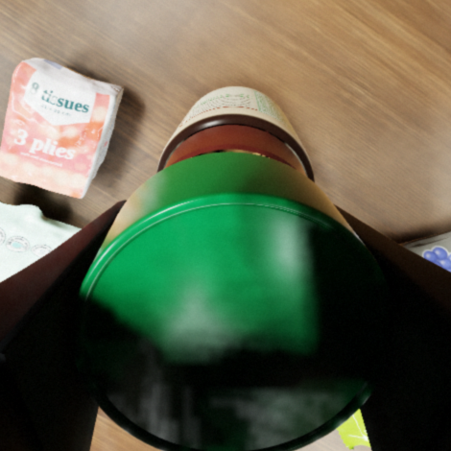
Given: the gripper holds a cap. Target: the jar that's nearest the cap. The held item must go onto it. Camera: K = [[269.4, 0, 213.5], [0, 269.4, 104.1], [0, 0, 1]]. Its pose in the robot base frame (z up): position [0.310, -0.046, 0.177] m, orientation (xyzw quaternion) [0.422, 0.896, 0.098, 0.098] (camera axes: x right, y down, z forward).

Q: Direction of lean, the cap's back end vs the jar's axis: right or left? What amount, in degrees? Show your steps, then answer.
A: Leading end at (227, 266)
20 mm back along its center line: (234, 341)
If it were straight, that would be at (223, 347)
The difference has a component of 10.4 px right
At about 4.88 px/mm, that's 10.4 / 4.88 = 2.1 mm
Its back end leans asin(2.1 / 20) = 6° that way, so its leading end points left
So: right, 6 degrees
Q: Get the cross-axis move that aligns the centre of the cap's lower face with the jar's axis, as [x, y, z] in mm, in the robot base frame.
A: [-0.2, 0.6, 0.0]
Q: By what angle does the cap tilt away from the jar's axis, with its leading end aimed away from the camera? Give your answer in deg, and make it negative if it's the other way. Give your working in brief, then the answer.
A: Leading end at (227, 266)
20 mm back along its center line: (234, 341)
If it were straight, that would be at (223, 347)
The difference has a component of 5.9 px toward the camera
At about 3.55 px/mm, that's 5.9 / 3.55 = 1.7 mm
Its back end leans asin(1.7 / 20) = 5° that way, so its leading end points away from the camera
So: 5
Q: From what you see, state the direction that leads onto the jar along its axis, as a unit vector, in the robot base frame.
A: [0.00, 0.00, -1.00]
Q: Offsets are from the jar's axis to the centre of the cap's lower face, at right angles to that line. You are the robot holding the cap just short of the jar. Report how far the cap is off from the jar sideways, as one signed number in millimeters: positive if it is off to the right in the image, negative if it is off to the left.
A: -0.6 mm
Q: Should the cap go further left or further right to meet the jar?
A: right
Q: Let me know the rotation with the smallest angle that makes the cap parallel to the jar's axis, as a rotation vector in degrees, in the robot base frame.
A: [2, 7, 0]
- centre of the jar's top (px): (231, 224)
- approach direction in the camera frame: [0.09, -0.26, 0.96]
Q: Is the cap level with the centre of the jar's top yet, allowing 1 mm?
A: no
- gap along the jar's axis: 17.5 mm
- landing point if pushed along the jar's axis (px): (230, 223)
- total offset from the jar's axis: 0.7 mm
